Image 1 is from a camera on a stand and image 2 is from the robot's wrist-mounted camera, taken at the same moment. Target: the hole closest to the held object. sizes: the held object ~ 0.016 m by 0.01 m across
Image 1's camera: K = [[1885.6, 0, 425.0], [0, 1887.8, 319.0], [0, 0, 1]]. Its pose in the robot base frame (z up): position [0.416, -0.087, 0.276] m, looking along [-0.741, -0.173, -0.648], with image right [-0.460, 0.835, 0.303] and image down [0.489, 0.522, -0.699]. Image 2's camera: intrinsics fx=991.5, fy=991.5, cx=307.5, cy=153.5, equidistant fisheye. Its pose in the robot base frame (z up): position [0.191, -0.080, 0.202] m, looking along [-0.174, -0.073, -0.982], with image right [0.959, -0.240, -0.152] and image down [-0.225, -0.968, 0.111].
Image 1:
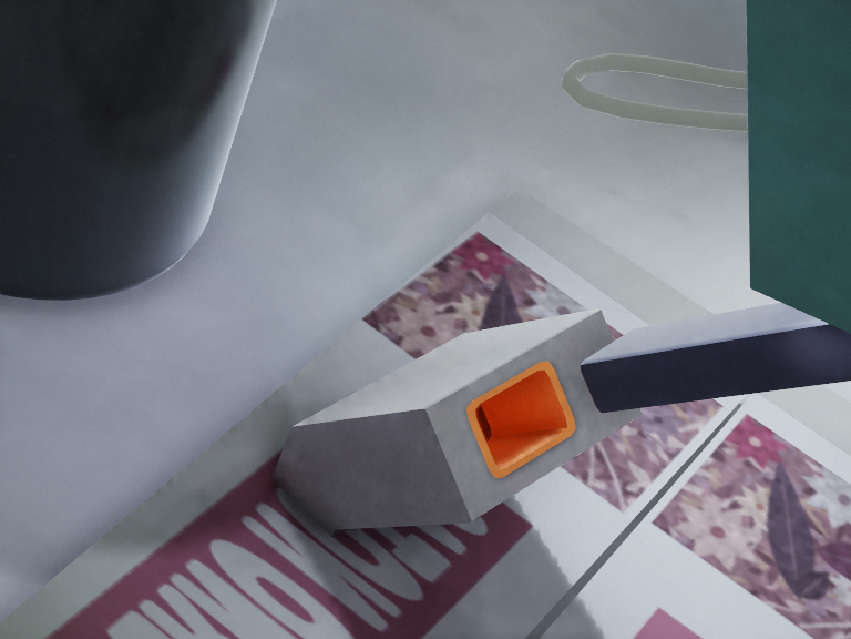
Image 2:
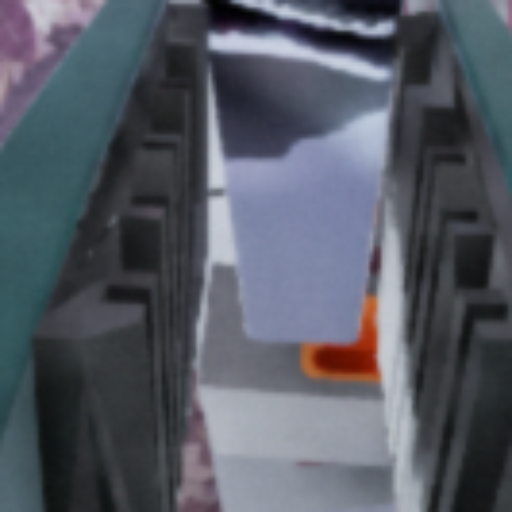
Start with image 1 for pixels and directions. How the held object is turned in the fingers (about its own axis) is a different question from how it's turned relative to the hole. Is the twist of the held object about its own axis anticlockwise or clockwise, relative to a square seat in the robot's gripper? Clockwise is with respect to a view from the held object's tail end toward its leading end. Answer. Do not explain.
clockwise
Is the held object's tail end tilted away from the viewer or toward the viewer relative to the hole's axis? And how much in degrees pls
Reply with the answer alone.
away, 1°
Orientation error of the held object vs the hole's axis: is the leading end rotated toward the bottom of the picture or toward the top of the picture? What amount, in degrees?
0°
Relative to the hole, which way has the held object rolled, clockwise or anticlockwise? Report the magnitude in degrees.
anticlockwise, 2°
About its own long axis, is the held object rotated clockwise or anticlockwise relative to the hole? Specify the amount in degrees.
anticlockwise, 2°
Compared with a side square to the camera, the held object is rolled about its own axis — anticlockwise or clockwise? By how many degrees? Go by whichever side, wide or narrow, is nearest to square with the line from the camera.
anticlockwise, 18°
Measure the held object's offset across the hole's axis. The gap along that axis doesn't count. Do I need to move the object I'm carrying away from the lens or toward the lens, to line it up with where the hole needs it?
I need to move it toward the lens.
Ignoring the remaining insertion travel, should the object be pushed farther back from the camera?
No.
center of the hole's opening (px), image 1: (522, 418)
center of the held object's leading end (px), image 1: (616, 370)
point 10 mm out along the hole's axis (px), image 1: (557, 414)
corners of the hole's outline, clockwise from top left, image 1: (472, 408), (545, 366), (570, 428), (498, 472)
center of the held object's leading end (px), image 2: (303, 312)
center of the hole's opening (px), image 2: (371, 338)
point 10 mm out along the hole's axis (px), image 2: (376, 314)
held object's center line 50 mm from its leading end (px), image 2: (303, 123)
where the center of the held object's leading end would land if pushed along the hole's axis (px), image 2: (302, 350)
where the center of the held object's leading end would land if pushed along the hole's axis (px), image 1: (558, 379)
